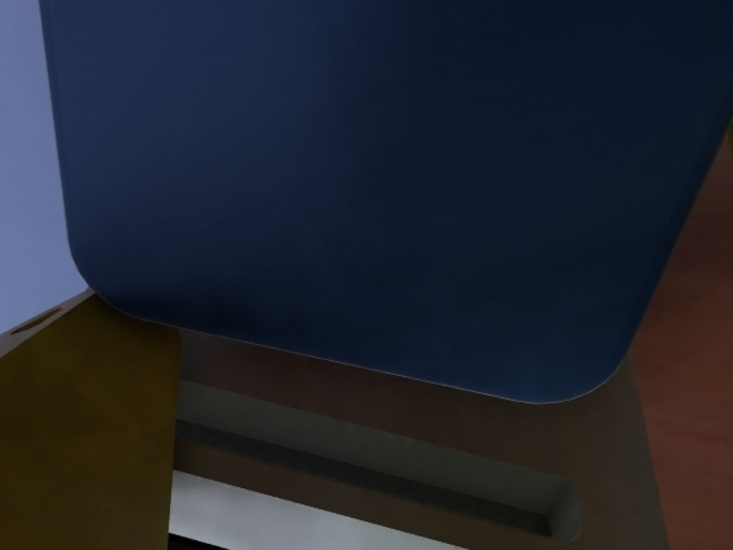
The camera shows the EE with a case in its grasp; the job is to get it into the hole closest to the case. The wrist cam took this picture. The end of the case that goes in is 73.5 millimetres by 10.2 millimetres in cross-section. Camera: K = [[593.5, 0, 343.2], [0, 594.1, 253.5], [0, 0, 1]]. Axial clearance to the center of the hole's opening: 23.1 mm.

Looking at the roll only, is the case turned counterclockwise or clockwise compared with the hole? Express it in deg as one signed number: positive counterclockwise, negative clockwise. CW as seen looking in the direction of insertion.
0
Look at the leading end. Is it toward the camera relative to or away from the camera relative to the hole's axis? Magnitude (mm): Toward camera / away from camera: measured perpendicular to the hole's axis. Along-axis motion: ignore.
away, 2.1 mm
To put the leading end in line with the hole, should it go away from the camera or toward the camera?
toward
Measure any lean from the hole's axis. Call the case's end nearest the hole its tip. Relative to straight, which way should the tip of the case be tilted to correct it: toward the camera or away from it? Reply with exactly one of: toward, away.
away
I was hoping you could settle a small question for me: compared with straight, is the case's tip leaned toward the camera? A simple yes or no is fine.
Yes
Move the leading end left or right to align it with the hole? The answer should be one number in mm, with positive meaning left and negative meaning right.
-6.5
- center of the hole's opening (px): (353, 453)
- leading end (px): (330, 344)
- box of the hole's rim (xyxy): [134, 377, 579, 537]
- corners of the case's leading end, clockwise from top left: (141, 283), (546, 369), (555, 417), (107, 319)
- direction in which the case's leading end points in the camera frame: [-0.12, 0.86, 0.49]
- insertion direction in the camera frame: [-0.11, 0.74, 0.66]
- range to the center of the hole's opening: 10.3 cm
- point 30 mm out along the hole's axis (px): (381, 333)
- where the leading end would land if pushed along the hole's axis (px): (317, 433)
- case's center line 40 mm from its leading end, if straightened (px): (369, 79)
